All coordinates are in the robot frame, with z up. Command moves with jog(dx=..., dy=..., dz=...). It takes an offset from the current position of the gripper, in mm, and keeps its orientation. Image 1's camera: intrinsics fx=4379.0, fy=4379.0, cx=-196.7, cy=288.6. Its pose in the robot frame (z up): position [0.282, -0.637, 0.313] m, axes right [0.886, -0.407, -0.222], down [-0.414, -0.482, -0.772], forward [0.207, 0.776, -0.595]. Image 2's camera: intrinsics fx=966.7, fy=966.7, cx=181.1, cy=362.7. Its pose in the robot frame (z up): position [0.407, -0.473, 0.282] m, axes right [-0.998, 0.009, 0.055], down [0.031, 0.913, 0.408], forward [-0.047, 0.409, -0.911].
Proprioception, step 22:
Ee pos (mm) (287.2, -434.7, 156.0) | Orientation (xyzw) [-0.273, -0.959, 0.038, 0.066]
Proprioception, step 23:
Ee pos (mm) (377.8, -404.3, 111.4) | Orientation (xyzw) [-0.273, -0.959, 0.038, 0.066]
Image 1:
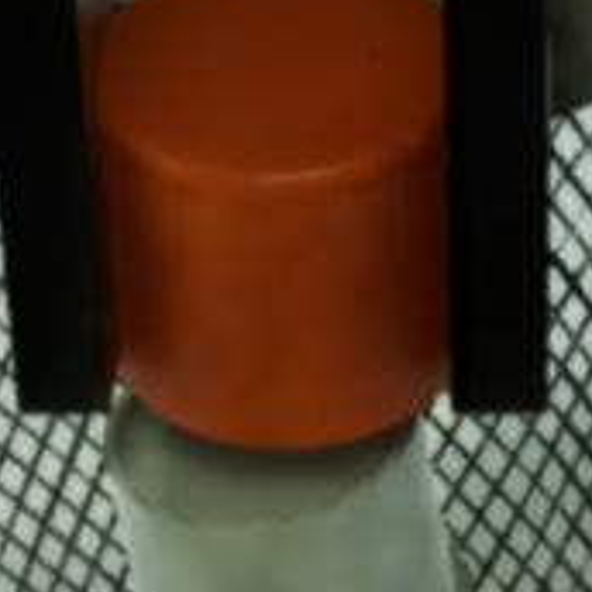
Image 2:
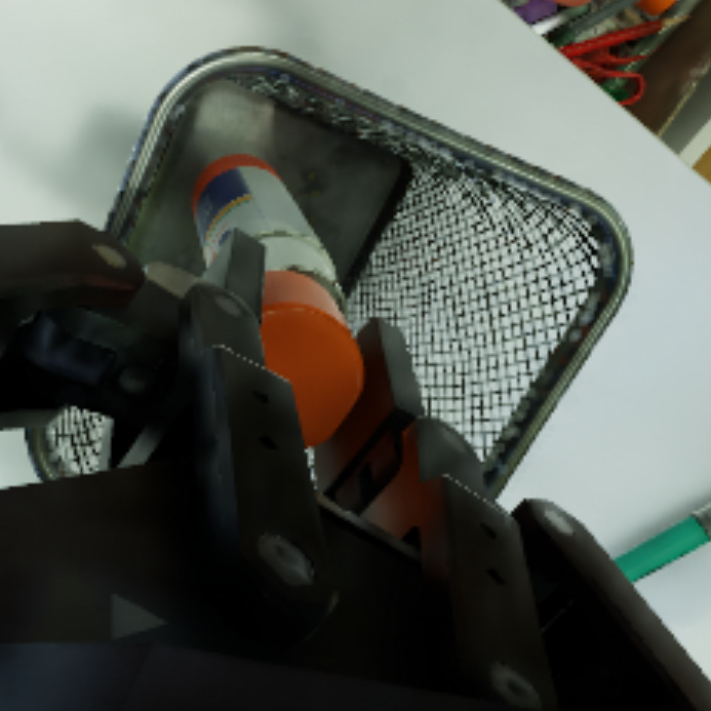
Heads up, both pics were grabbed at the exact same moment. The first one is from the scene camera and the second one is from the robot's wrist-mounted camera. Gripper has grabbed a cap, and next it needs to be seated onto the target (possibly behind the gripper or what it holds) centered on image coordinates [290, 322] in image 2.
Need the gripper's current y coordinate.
-404.3 mm
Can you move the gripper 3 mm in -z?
jog(dx=0.0, dy=0.0, dz=-3.0)
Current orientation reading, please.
[-0.273, -0.959, 0.038, 0.066]
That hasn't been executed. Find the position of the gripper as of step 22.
(287.2, -434.7, 156.0)
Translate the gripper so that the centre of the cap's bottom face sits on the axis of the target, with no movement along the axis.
jog(dx=-4.3, dy=-0.6, dz=0.0)
